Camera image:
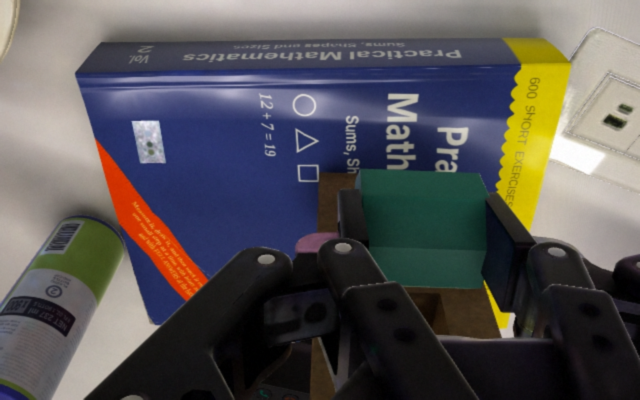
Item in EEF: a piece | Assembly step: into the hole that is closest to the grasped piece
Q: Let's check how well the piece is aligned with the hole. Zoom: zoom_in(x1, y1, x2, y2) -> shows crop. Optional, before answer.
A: zoom_in(280, 80, 600, 400)
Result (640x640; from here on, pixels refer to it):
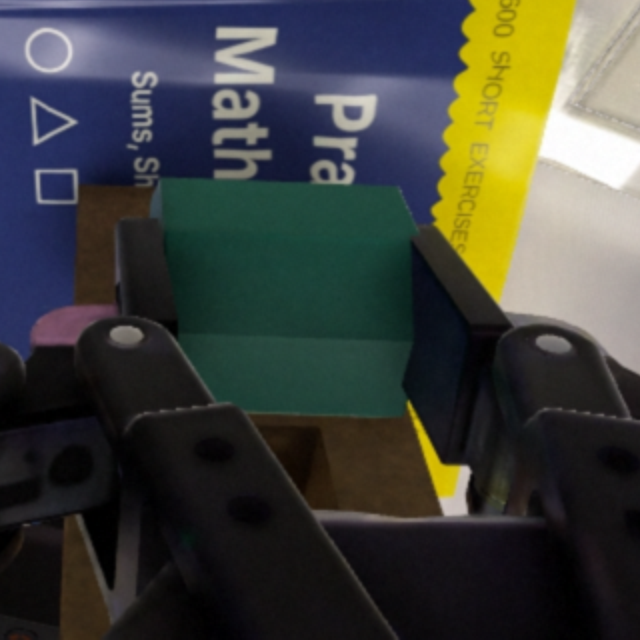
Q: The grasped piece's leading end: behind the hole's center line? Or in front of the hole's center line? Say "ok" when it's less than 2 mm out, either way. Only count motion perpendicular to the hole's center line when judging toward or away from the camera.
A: Behind
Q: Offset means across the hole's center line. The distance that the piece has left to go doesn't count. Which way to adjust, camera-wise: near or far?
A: Near.
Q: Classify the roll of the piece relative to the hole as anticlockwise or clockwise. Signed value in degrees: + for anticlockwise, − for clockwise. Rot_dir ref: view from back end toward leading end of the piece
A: 1
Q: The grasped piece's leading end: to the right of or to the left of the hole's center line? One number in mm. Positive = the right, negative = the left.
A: 1.8
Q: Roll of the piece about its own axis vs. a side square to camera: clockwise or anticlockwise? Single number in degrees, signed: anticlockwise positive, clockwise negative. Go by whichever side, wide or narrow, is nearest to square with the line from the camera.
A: 14
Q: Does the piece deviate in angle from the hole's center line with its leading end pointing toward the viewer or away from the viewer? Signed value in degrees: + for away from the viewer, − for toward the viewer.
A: -1
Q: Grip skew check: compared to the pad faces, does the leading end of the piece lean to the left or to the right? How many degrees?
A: 1 degree left
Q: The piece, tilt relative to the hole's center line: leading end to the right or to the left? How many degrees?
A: 1 degree left
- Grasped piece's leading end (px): [255, 382]
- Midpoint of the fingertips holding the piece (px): [268, 270]
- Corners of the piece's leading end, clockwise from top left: [142, 344], [354, 352], [376, 423], [146, 415]
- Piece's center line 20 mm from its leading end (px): [271, 295]
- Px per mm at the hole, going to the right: 5.5
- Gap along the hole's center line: 22.2 mm
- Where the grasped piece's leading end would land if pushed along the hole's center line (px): [240, 466]
